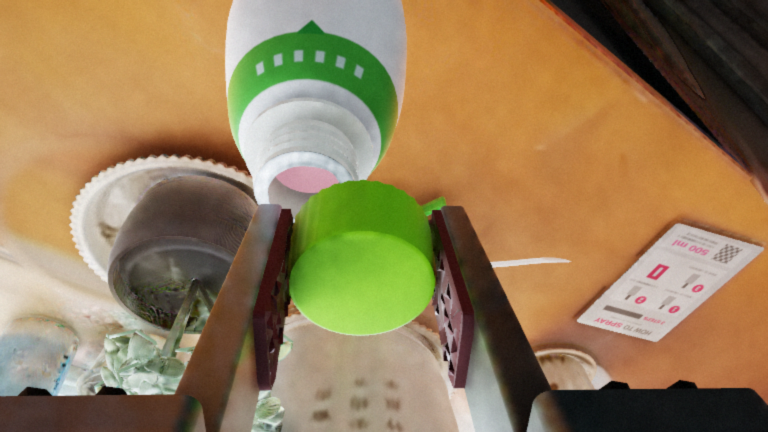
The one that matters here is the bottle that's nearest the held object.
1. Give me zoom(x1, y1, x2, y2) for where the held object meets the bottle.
zoom(160, 30, 500, 370)
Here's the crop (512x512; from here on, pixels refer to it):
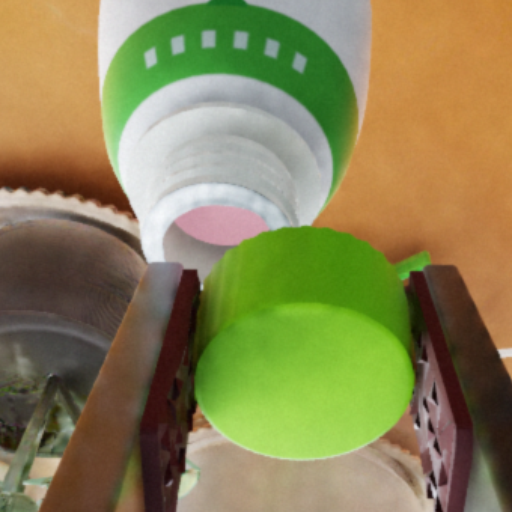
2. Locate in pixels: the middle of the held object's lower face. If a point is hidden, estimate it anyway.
(303, 312)
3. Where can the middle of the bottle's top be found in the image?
(218, 245)
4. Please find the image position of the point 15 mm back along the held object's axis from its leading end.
(304, 382)
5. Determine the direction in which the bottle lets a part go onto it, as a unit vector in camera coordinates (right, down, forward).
[-0.04, -0.67, 0.74]
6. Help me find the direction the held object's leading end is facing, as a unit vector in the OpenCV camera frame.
[-0.05, -0.61, 0.79]
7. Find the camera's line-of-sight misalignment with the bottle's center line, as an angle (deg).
40°
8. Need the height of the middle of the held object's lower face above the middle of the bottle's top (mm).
15.7 mm
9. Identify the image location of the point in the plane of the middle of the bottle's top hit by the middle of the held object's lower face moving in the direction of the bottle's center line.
(302, 245)
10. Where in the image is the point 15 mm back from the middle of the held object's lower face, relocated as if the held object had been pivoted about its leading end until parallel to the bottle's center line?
(304, 388)
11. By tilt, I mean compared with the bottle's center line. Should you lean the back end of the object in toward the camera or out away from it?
away
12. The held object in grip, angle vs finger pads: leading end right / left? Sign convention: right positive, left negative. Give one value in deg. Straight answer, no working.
0
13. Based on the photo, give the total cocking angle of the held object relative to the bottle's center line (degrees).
5°
